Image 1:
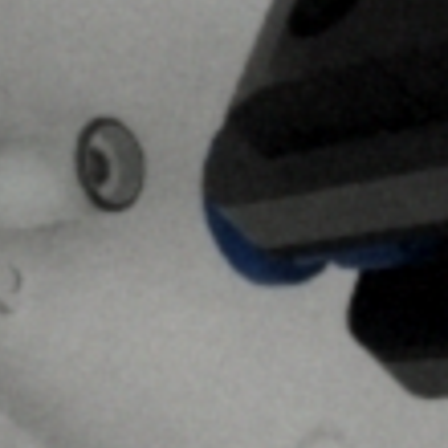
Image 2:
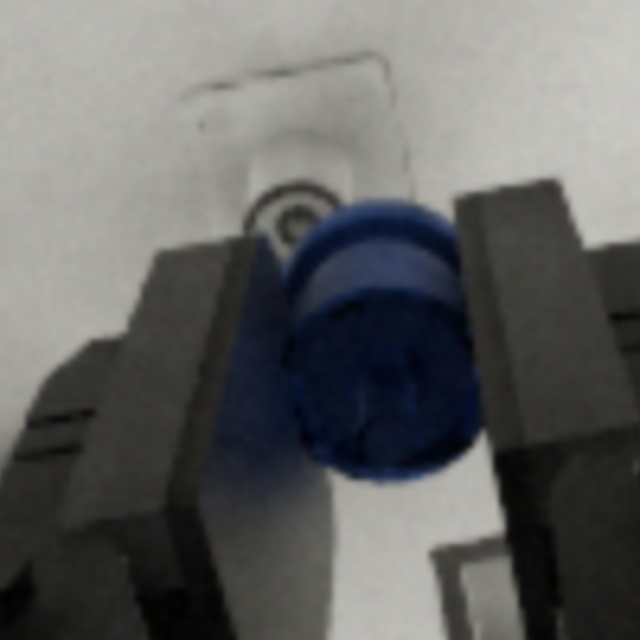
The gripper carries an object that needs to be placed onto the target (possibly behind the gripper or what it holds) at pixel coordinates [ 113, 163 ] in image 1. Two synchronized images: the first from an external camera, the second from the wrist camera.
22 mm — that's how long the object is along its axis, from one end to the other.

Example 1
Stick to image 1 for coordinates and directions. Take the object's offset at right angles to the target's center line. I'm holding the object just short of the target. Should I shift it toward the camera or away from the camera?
I should shift it toward the camera.

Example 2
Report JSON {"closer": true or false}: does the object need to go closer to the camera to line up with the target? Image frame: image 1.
{"closer": true}

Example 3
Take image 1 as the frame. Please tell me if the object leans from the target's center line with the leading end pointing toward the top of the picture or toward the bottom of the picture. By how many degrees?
1 deg down

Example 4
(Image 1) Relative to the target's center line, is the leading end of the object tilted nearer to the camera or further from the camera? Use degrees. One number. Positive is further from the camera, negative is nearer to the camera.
+2

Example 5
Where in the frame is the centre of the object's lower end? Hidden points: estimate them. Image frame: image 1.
(258, 200)

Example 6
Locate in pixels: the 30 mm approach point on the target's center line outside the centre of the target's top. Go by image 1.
(399, 110)

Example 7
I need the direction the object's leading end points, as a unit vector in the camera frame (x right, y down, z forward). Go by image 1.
[-0.63, 0.22, 0.75]

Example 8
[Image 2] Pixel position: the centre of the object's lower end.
(384, 295)

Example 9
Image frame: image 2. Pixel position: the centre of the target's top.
(298, 236)

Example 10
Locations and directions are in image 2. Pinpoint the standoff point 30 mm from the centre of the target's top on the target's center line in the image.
(289, 405)

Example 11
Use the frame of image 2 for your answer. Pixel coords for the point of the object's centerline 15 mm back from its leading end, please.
(384, 389)

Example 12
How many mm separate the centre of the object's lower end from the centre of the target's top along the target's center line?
12.2 mm

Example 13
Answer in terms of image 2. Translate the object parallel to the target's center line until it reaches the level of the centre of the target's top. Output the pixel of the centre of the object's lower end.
(379, 236)

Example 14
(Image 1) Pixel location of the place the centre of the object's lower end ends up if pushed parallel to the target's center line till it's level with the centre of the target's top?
(150, 217)

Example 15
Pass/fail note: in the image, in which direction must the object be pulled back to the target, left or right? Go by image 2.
Left

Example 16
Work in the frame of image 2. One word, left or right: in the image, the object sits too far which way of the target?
right
